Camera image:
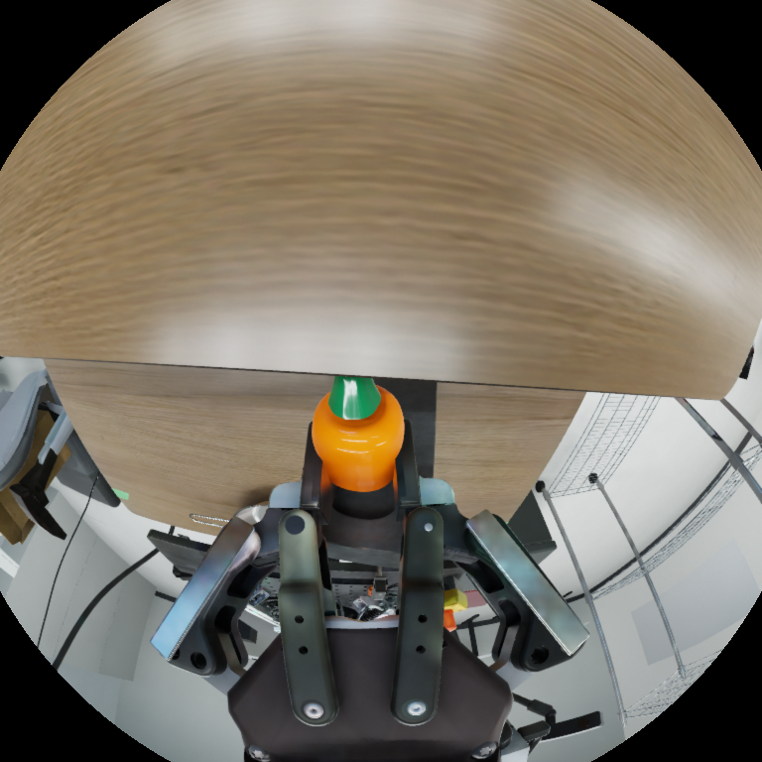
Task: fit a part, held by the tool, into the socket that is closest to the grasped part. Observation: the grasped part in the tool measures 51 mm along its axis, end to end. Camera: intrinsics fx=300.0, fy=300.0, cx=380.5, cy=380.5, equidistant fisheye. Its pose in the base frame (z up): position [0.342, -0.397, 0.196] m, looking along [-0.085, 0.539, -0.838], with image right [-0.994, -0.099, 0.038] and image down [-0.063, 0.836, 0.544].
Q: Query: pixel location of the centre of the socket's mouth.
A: (365, 489)

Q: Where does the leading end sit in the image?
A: (361, 460)

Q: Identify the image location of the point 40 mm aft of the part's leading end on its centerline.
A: (352, 396)

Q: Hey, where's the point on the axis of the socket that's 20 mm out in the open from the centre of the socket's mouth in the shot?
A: (362, 462)

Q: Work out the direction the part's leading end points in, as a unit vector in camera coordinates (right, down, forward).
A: [0.01, 0.71, 0.70]

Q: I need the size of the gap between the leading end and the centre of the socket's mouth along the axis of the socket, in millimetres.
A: 25 mm

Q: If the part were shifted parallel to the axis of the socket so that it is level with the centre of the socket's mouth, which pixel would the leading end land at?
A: (365, 493)

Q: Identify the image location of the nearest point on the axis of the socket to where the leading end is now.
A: (361, 455)

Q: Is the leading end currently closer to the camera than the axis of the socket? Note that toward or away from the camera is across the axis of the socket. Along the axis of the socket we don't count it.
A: Yes

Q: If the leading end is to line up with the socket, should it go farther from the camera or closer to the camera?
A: Farther

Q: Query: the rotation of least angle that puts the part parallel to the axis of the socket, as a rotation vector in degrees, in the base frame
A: [12, 2, 1]

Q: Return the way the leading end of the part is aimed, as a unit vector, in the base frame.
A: [-0.12, 0.97, -0.20]

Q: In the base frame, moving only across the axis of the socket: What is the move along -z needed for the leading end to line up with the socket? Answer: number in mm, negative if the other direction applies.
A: +3

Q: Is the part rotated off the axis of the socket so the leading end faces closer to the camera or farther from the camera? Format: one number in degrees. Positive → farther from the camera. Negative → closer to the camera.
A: +12
